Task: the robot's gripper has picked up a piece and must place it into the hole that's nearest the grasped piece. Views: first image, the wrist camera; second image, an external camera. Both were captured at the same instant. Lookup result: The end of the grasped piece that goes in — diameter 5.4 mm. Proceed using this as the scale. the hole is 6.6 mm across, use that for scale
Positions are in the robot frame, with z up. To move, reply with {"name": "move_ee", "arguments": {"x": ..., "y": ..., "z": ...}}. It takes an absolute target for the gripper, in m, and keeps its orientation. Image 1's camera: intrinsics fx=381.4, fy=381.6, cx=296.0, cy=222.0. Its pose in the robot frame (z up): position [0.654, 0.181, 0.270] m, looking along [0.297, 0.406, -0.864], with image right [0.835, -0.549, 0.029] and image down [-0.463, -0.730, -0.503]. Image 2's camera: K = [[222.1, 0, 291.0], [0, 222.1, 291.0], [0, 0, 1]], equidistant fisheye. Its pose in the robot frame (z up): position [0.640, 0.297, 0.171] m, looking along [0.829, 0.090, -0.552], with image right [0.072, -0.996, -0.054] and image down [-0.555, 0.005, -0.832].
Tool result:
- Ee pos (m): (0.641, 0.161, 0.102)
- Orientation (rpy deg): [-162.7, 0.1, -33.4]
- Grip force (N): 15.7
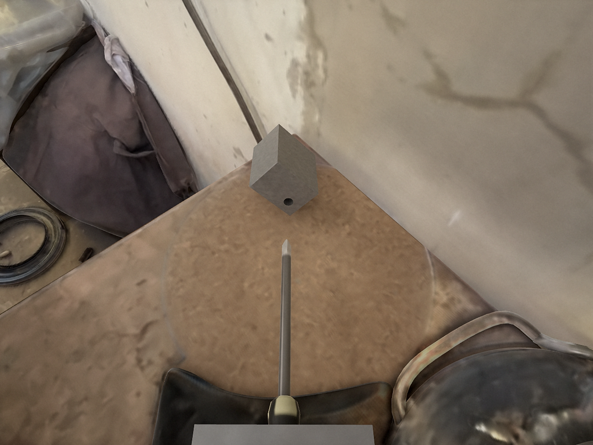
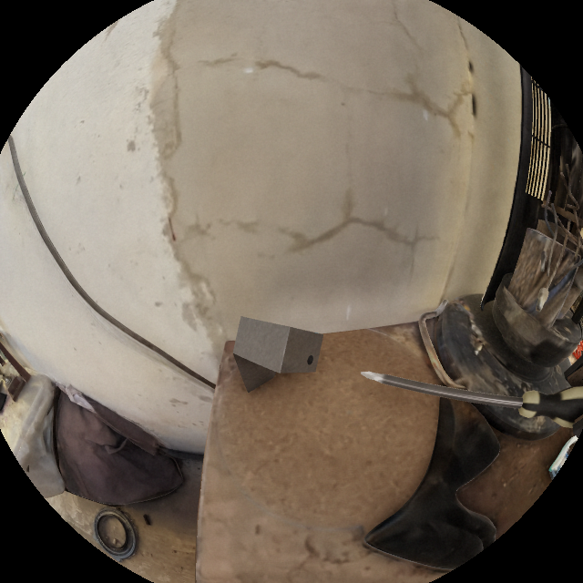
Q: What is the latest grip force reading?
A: 15.7 N
